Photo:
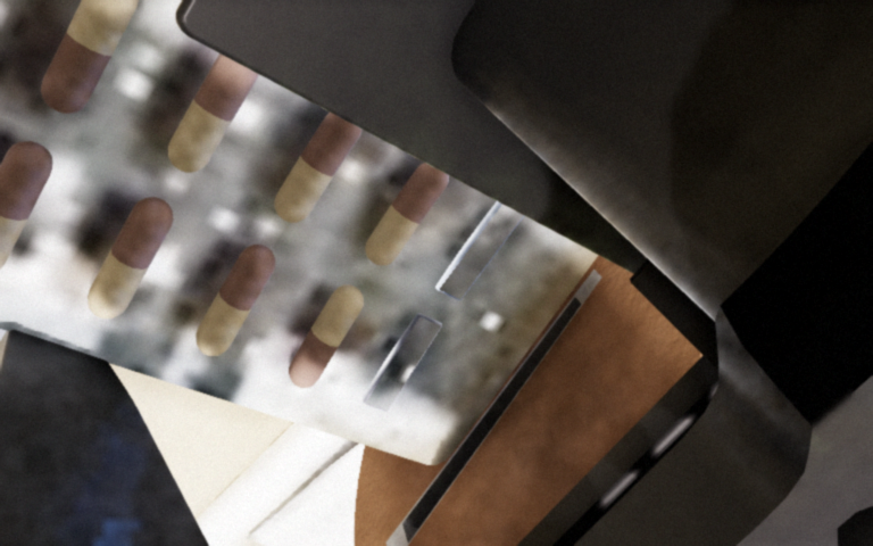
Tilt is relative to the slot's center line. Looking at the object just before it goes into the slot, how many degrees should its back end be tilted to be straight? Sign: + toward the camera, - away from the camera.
-4°

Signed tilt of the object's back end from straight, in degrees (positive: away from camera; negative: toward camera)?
-4°

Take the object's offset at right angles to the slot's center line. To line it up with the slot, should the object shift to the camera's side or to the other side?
the other side

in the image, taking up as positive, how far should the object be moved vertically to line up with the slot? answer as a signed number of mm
-16.1 mm

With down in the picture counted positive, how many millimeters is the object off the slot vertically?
-16.1 mm
